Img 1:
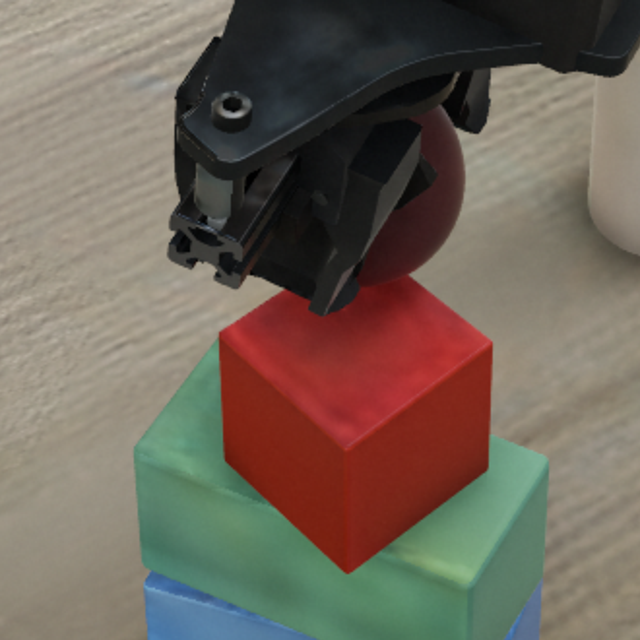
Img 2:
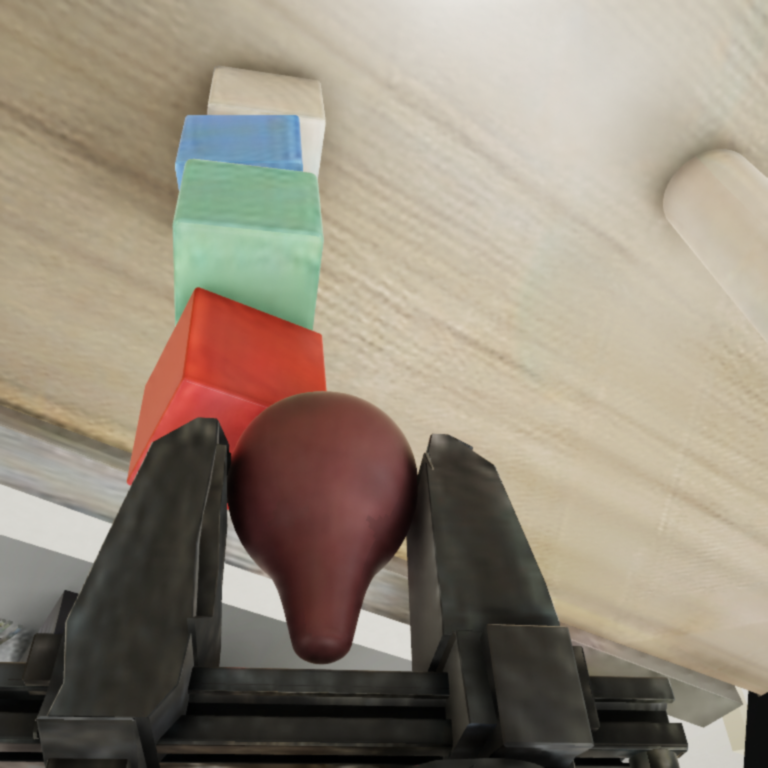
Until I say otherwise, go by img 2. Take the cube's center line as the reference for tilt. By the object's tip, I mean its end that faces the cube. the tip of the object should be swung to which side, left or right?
left
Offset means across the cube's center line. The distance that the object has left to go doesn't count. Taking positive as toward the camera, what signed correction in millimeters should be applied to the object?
-7.5 mm
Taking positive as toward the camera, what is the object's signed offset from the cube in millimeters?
+7.5 mm
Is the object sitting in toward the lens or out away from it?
in
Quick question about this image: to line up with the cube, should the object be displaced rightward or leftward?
It should be displaced leftward.
